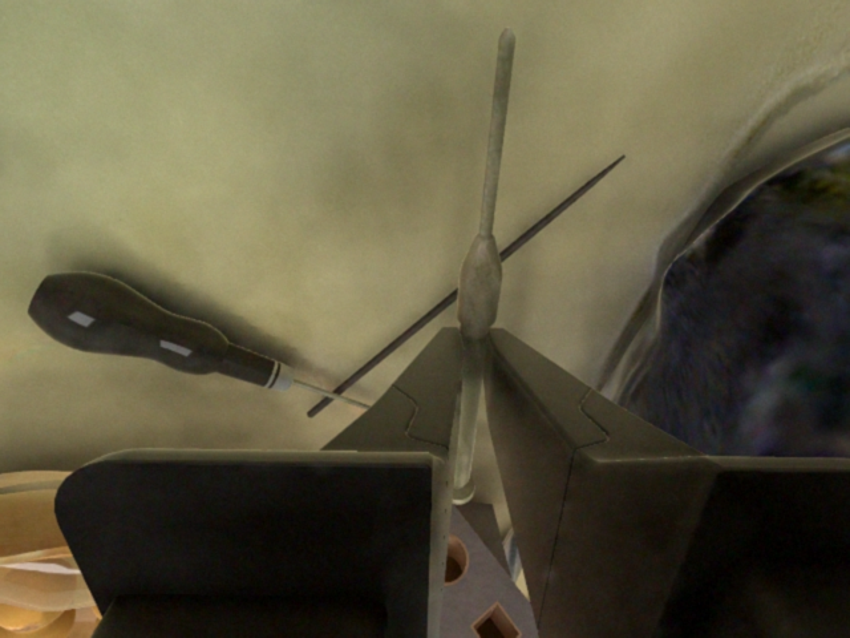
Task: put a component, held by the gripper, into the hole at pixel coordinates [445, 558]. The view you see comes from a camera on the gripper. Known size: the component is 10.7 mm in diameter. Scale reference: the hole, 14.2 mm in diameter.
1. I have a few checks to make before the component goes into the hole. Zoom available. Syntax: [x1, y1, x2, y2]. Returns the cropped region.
[290, 360, 560, 630]
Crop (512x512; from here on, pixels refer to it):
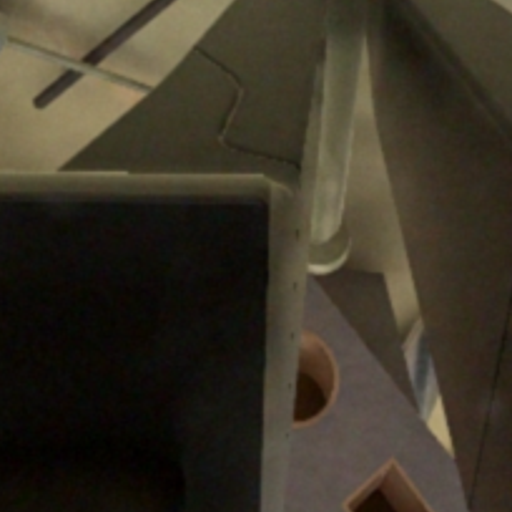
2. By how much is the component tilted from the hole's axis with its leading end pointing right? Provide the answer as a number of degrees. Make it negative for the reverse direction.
0
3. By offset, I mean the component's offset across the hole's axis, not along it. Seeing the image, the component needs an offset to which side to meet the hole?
The left
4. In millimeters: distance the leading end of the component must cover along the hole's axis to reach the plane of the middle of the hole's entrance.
Hard to tell when looking along the axis: about 23 to 42 mm. A side view would help.
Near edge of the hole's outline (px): x=289, y=421
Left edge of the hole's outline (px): x=253, y=370
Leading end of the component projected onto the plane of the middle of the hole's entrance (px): x=309, y=303
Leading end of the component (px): x=315, y=248
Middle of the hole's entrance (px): x=293, y=376
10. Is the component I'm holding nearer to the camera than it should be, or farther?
It's farther than it should be.
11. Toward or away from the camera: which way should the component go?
Toward the camera
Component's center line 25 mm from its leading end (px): x=325, y=157
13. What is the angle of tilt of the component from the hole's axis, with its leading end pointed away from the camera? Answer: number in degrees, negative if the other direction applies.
-10
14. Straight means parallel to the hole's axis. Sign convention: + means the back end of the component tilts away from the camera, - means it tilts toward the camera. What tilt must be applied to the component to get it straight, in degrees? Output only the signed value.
-10
